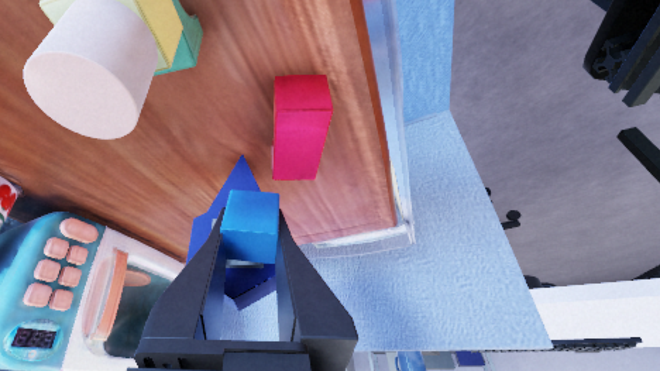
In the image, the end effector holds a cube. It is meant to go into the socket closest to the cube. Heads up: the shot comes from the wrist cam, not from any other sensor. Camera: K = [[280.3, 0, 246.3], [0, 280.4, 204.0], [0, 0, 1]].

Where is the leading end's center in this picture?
(252, 241)

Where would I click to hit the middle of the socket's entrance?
(236, 242)

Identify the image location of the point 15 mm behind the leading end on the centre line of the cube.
(252, 226)

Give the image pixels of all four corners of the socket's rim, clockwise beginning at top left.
(215, 221), (260, 221), (260, 265), (210, 264)

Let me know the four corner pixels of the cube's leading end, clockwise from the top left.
(232, 221), (277, 225), (275, 264), (224, 259)

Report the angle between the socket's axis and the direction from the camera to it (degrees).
25.7

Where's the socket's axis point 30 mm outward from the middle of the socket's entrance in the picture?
(230, 219)

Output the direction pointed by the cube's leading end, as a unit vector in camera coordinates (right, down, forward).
[0.02, 0.68, 0.73]

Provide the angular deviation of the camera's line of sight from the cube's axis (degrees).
35.3

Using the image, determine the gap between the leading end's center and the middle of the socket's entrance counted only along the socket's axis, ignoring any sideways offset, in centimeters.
0.91

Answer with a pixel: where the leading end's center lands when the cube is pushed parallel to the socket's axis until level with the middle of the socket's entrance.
(253, 247)

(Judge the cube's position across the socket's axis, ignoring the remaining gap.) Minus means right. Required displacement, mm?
9.8 mm

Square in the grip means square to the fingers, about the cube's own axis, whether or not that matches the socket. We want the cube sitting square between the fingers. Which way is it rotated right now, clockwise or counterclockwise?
Right now it's rotated clockwise, by 6.0°.

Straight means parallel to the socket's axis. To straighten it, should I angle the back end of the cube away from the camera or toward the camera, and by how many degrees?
Toward the camera, 9.5 degrees

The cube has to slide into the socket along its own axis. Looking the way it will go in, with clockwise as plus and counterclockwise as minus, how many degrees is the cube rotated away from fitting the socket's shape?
+4.6°

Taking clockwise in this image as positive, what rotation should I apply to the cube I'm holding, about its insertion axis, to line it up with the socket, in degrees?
-4.6°

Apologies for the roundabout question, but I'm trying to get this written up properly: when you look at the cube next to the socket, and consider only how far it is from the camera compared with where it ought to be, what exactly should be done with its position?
Move it farther from the camera

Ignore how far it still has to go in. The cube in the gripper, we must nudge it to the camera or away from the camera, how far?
Away from the camera, 6.2 mm.

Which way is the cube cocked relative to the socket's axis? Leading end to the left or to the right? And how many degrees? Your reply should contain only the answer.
5.4° left

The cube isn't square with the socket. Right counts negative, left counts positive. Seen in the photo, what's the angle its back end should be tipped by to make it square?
5.4°
